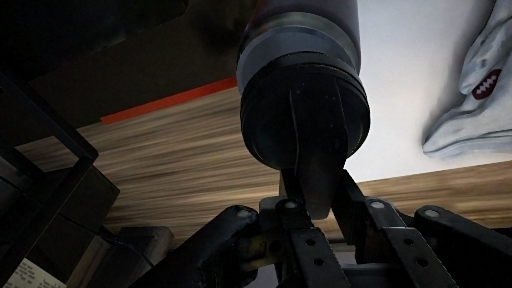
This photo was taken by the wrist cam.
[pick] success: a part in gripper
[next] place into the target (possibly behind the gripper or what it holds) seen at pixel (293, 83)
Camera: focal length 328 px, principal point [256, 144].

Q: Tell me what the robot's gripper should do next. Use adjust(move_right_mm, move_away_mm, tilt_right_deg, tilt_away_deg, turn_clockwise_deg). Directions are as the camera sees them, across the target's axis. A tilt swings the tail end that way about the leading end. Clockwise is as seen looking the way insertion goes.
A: adjust(-5.9, -5.8, -11, -1, 0)
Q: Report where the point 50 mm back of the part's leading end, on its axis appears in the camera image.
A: [309, 156]
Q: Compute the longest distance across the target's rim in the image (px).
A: 108 px
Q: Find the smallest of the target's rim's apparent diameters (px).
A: 91 px
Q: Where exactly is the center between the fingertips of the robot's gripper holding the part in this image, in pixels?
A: [310, 185]
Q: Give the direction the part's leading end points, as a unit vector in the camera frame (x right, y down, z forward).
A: [-0.01, -0.73, 0.68]
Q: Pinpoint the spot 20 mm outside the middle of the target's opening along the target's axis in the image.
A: [290, 101]
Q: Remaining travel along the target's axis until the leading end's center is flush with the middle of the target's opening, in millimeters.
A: 8 mm
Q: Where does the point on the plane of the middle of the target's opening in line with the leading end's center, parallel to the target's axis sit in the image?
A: [301, 91]
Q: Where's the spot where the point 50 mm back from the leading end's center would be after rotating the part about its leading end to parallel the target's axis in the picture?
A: [291, 153]
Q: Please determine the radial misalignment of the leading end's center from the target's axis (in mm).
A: 8 mm
